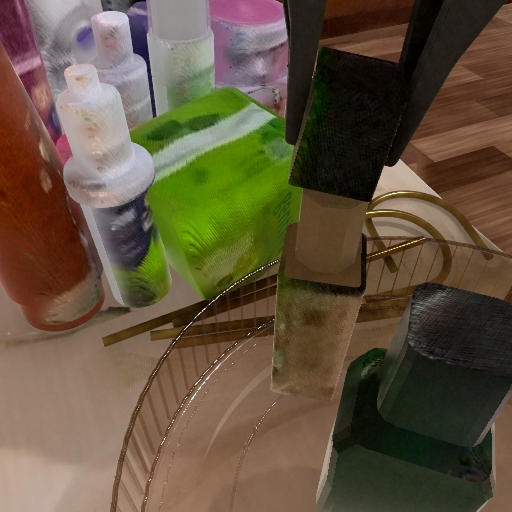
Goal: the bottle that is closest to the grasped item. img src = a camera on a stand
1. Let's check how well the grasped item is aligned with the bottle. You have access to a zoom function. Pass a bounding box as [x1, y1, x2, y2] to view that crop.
[200, 0, 450, 250]
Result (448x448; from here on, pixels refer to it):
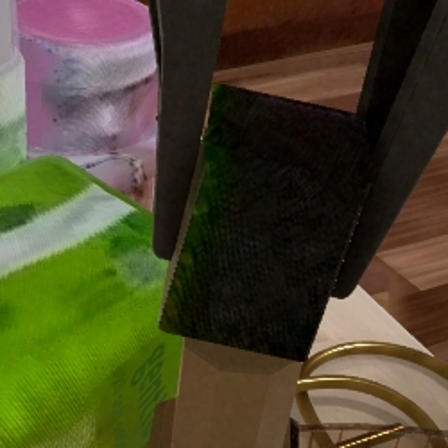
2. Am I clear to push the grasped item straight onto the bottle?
Not yet. Swing the grasped item's rear end 7.2° to the left, pivoting on its leading end. Move the grasped item 2.5 mm to the right and 6.7 mm nearer to the camera. Then slide it straight on.
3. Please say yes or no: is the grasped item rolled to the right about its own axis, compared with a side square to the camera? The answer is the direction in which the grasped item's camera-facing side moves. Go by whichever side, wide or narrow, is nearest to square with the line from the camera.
yes
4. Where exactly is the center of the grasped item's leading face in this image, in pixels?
[235, 298]
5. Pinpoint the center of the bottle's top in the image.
[243, 336]
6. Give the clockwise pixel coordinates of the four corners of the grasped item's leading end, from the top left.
[172, 240], [305, 269], [308, 364], [156, 330]
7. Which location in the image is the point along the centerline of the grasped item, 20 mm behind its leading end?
[265, 203]
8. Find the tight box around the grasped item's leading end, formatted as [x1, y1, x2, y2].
[156, 240, 308, 364]
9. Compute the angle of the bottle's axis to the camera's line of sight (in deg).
54.2
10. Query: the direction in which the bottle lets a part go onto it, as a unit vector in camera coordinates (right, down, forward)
[-0.03, 0.71, 0.70]
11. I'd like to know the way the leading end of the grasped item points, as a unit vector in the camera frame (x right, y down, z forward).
[-0.15, 0.69, 0.70]
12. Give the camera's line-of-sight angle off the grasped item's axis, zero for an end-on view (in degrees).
57.2
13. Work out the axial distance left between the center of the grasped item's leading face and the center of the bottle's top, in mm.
3.7
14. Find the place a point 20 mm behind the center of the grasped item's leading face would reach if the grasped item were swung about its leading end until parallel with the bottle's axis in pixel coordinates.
[251, 201]
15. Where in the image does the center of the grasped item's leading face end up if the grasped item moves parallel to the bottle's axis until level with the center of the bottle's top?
[233, 314]
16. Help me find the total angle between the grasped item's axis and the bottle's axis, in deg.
7.2
